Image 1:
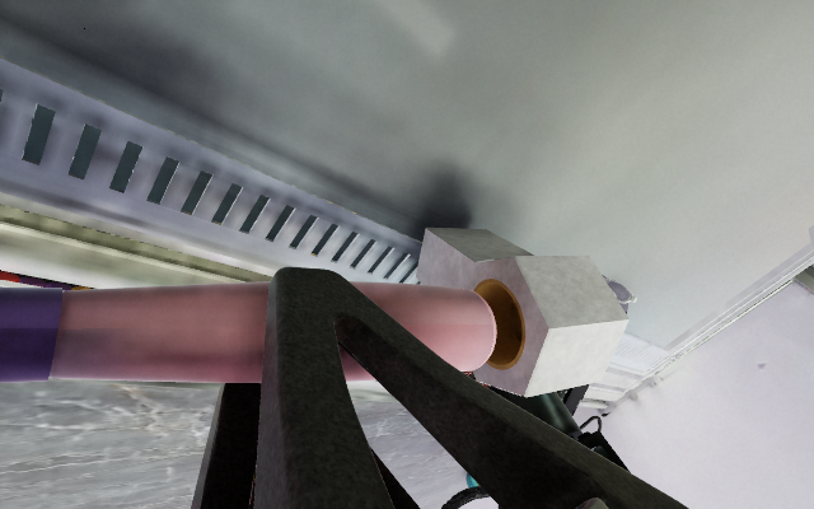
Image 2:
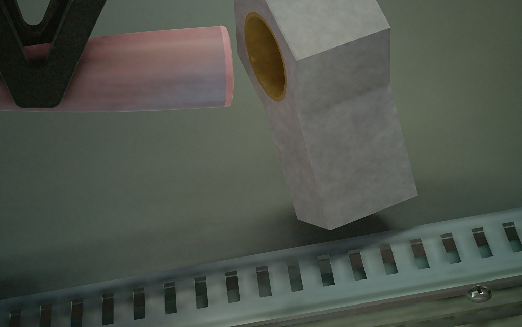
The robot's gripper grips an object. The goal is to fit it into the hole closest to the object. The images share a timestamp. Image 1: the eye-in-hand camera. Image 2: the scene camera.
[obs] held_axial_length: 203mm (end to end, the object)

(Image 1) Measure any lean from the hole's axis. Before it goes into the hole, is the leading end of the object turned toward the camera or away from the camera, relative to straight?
away
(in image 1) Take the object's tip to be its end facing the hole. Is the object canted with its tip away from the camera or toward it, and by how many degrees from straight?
Tip away from the camera, 21°
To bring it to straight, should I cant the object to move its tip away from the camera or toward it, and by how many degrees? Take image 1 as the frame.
Tip toward the camera, 21°
